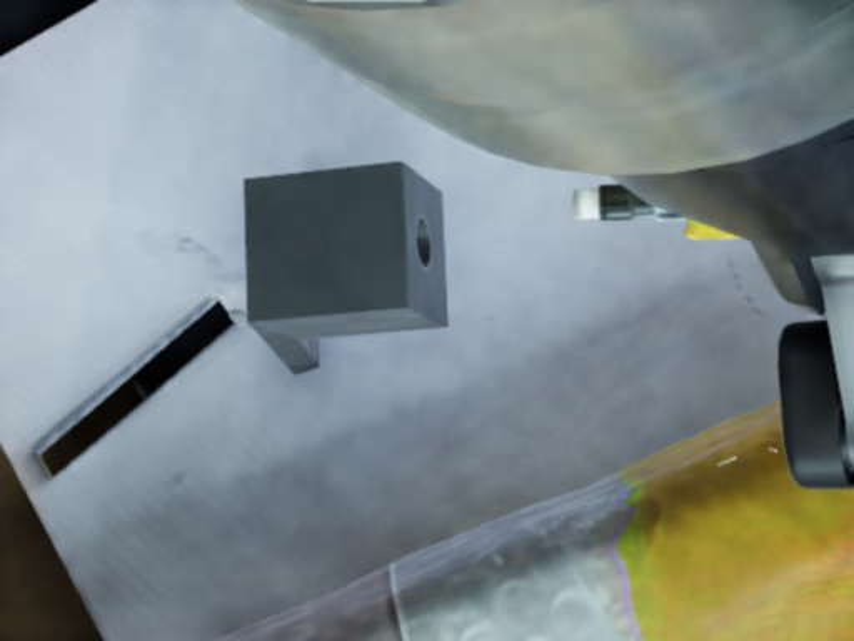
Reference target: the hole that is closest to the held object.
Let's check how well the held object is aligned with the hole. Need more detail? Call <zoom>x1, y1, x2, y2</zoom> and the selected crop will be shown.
<zoom>370, 100, 690, 420</zoom>
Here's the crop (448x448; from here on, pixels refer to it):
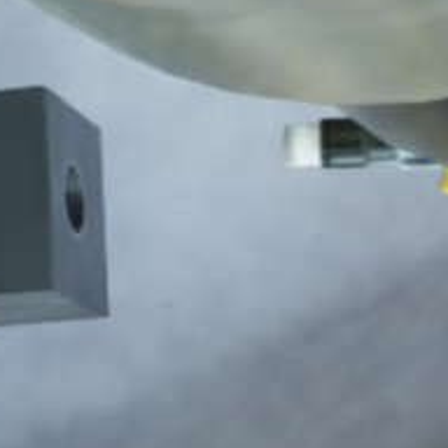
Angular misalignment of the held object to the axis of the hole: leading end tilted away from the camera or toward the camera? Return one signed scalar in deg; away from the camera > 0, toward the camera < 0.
-5
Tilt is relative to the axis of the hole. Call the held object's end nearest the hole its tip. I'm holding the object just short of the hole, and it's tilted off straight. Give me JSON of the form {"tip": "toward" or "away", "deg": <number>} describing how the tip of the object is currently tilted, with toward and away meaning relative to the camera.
{"tip": "toward", "deg": 5}
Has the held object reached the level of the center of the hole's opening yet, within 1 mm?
no
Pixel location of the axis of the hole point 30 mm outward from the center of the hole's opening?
[275, 179]
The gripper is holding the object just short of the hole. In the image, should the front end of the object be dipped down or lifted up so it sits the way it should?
down
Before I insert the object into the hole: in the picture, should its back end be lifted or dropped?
Lifted
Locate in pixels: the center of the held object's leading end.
[284, 144]
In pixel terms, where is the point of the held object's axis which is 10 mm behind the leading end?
[354, 142]
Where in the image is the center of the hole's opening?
[74, 199]
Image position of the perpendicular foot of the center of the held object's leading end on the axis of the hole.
[285, 178]
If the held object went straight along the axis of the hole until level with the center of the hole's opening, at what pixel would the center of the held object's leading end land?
[74, 166]
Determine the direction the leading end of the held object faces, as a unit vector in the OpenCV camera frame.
[-0.98, 0.02, 0.18]
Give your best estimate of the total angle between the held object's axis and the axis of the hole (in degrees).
6°
